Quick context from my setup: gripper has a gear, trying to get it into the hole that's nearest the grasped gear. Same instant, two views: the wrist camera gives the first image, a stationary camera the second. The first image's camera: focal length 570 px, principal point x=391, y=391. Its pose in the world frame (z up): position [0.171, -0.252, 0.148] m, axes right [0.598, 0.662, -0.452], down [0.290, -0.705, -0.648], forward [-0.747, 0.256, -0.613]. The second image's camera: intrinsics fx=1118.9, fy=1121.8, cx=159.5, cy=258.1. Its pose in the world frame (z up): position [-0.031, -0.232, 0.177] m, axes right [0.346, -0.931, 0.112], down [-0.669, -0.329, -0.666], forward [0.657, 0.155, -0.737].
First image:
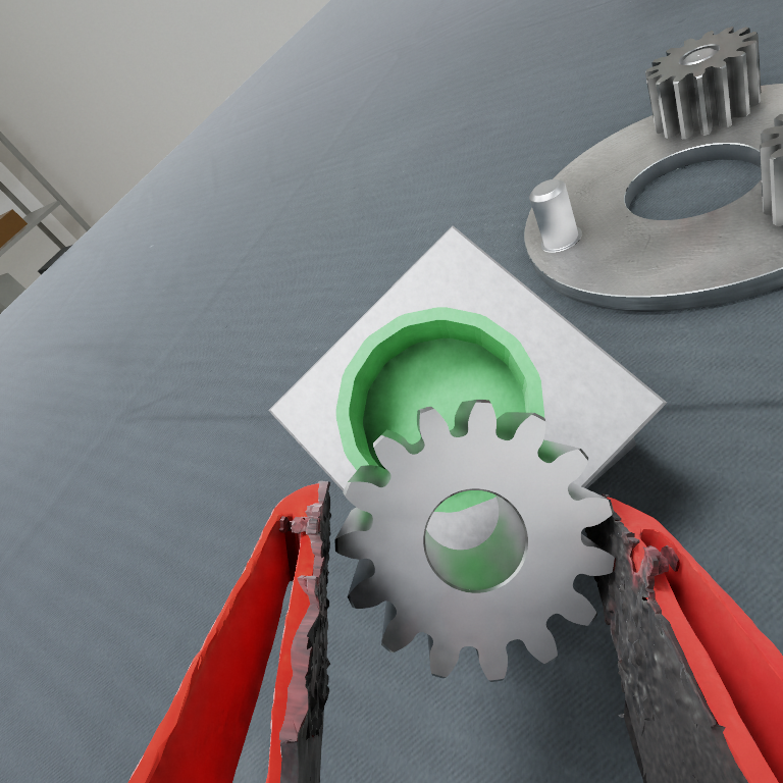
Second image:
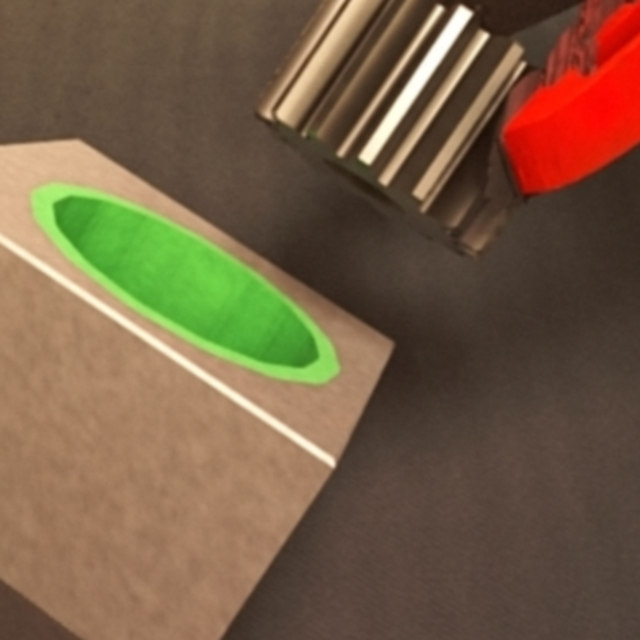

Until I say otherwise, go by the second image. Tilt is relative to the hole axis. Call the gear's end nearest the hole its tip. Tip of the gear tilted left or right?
Left

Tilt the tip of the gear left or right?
Right

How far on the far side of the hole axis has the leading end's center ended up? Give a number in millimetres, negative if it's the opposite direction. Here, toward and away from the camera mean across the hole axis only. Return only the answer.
+21

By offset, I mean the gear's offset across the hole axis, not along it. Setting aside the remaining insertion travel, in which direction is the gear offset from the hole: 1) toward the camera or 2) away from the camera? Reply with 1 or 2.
2

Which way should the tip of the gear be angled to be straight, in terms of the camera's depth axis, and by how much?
Away from the camera, 13°

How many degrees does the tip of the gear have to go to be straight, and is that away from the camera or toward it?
13°, away from the camera

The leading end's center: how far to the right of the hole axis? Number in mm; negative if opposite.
+15

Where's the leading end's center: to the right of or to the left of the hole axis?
right

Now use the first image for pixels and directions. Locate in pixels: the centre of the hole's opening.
x=437, y=406

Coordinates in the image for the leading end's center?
x=459, y=510

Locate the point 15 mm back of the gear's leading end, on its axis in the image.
x=468, y=526

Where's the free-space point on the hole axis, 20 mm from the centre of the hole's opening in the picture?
x=427, y=388

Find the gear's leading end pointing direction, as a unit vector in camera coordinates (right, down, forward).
[0.03, 0.03, 1.00]

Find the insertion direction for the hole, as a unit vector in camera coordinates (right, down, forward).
[0.18, 0.21, 0.96]

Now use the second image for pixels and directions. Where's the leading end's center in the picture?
x=363, y=186

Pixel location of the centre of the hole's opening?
x=187, y=276

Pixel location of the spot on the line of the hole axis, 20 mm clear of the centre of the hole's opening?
x=258, y=158

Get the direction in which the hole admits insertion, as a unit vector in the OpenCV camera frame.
[-0.48, 0.83, 0.27]

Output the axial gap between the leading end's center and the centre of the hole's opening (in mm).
22

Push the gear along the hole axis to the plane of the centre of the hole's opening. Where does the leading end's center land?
x=292, y=300

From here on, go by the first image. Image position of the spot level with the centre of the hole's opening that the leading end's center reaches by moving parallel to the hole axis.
x=466, y=511
